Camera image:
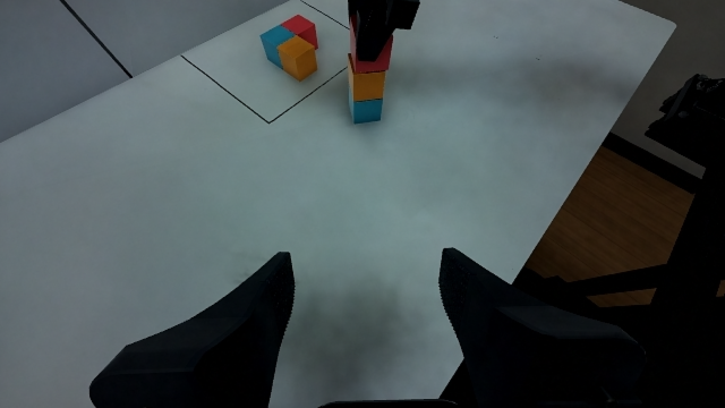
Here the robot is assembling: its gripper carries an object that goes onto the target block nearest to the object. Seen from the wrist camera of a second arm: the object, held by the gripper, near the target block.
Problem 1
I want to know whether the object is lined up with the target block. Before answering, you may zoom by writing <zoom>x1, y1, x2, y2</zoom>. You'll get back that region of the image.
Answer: <zoom>310, 10, 430, 130</zoom>
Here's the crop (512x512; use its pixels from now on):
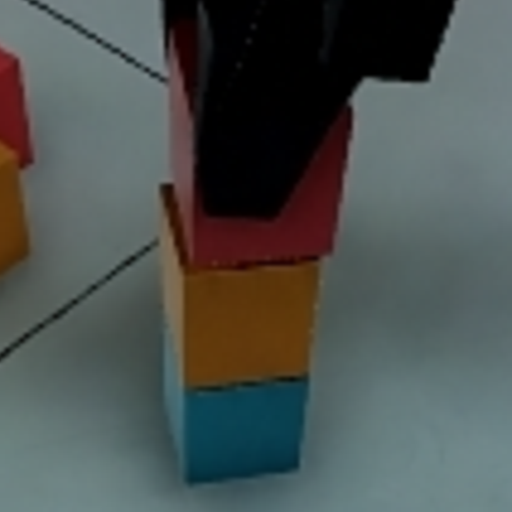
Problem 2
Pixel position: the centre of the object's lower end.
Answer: [250, 211]
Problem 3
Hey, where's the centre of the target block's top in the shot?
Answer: [238, 221]
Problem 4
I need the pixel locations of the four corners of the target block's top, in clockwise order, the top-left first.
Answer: [158, 182], [292, 170], [323, 261], [181, 276]
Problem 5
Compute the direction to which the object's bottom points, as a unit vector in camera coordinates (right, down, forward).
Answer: [-0.04, 0.37, 0.93]
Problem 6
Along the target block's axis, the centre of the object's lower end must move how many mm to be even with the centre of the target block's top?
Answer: 2.8 mm
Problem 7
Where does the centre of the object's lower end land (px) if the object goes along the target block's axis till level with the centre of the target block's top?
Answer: [249, 220]
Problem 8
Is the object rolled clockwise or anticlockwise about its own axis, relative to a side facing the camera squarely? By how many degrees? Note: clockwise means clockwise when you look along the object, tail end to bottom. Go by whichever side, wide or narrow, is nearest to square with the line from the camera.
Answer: anticlockwise, 13°
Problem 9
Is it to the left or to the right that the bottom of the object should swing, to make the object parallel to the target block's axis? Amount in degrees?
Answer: right, 1°
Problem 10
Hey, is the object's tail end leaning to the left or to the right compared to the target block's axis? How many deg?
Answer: right, 1°
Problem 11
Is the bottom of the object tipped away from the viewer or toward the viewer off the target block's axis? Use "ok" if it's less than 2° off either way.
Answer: away
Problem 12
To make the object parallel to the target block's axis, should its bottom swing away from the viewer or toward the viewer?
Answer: toward
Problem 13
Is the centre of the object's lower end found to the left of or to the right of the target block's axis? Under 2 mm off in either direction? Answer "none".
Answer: right
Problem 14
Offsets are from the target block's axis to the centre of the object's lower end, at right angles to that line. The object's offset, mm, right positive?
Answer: 3.0 mm
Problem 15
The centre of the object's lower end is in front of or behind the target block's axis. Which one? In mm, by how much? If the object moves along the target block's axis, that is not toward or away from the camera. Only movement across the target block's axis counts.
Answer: behind, 0.6 mm
